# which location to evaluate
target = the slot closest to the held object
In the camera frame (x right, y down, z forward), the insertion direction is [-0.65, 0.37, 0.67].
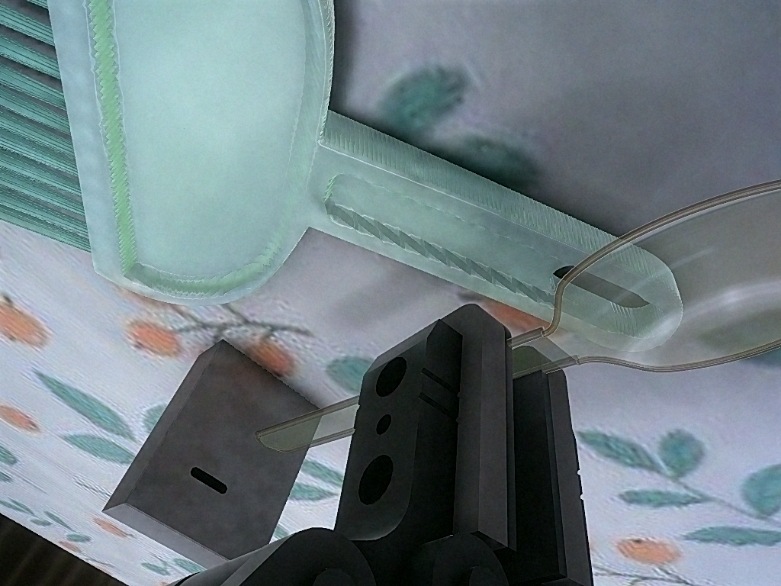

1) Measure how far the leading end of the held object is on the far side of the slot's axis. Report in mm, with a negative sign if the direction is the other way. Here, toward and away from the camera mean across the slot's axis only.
1.6

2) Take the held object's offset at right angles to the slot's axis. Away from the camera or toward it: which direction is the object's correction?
Toward the camera.

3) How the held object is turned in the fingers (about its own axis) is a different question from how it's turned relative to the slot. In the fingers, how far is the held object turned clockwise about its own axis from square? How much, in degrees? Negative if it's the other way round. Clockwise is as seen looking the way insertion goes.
0.0

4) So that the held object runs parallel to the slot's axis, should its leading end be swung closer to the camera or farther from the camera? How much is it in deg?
0.3° closer

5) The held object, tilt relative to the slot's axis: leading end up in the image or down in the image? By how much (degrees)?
0.9° up

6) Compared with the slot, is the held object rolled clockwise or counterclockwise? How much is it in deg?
6.3° counterclockwise

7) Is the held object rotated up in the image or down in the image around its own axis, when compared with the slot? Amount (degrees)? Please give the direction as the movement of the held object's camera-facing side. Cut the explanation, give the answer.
6.3° down
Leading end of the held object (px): (265, 445)
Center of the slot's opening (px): (209, 480)
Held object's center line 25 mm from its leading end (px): (324, 424)
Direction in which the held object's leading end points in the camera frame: [-0.65, 0.35, 0.68]
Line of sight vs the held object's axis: 31.3°
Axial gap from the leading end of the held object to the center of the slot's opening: 30.3 mm
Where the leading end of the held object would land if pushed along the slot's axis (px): (210, 466)
